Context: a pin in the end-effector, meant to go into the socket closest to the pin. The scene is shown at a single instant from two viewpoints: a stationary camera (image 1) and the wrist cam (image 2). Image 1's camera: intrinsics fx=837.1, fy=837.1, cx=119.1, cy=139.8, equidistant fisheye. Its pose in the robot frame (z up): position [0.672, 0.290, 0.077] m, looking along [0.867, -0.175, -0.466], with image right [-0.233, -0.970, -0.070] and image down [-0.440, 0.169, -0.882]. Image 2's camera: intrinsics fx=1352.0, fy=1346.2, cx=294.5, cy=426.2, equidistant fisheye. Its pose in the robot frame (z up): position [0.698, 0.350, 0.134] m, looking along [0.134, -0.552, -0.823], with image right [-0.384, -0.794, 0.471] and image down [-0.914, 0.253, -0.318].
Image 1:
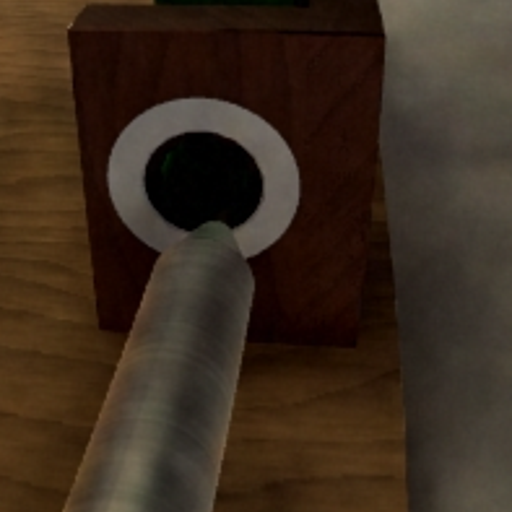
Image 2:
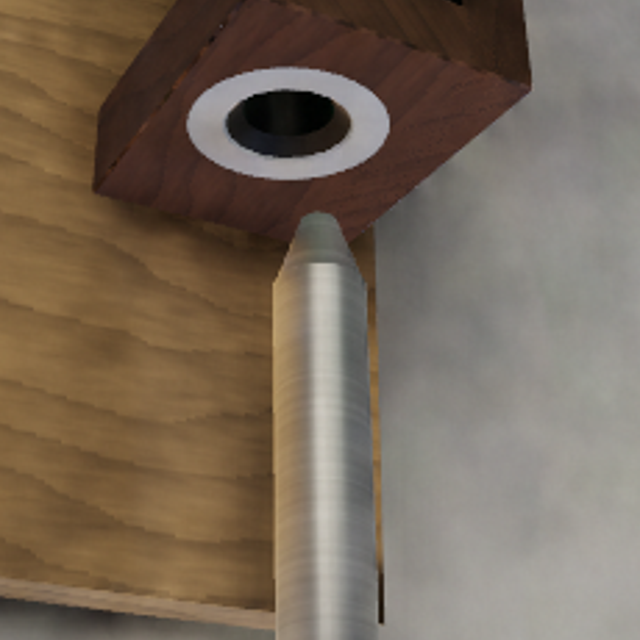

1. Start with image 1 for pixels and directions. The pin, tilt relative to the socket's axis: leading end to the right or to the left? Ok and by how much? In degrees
2° right
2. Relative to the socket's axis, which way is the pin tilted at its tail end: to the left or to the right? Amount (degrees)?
2° left
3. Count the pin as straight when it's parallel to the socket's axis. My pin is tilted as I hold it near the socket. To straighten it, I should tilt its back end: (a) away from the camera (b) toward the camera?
a
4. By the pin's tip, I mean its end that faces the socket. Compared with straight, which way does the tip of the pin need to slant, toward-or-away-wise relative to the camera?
Toward the camera
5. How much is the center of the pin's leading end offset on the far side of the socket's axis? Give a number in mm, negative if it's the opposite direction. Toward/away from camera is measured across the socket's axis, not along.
-1.9
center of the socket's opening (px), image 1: (202, 184)
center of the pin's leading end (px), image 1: (215, 236)
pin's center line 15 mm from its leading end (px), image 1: (189, 332)
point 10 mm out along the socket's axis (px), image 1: (190, 238)
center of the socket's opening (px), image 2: (288, 125)
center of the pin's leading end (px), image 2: (318, 220)
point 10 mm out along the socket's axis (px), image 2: (288, 207)
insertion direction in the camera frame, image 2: [0.00, -0.94, 0.35]
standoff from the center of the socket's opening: 11.5 mm
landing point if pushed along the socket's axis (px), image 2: (316, 124)
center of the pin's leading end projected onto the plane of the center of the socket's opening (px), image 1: (226, 174)
